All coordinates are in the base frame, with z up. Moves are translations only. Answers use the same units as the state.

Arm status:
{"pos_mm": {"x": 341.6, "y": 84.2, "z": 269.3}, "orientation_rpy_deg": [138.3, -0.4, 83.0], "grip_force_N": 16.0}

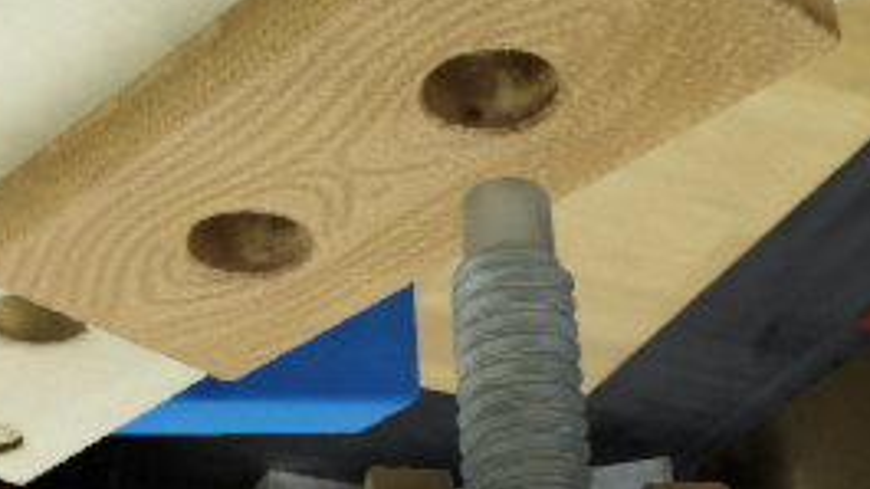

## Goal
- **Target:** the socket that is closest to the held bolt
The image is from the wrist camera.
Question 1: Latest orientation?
[138.3, -0.4, 83.0]
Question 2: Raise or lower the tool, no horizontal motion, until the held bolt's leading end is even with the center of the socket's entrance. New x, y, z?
{"x": 341.6, "y": 84.2, "z": 258.1}
